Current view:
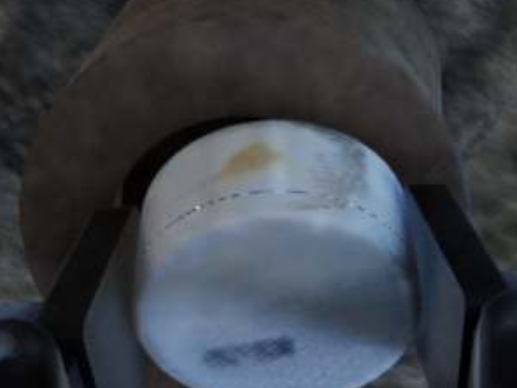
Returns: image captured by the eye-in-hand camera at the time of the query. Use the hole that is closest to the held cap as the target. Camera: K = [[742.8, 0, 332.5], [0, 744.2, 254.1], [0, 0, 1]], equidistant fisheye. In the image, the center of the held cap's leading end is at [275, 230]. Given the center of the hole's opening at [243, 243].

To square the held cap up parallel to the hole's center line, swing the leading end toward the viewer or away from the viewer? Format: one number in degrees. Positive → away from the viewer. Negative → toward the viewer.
+13
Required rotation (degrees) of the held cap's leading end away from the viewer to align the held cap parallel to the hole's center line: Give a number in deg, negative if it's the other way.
+13
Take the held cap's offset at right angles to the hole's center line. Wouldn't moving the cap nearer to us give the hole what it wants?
No
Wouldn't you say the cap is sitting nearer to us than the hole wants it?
Yes
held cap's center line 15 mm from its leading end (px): [277, 304]
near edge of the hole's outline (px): [245, 116]
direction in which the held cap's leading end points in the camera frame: [-0.07, -0.70, 0.71]
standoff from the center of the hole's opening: 5 mm
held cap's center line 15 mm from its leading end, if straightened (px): [276, 285]
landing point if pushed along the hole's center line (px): [274, 215]
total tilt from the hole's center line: 13 degrees
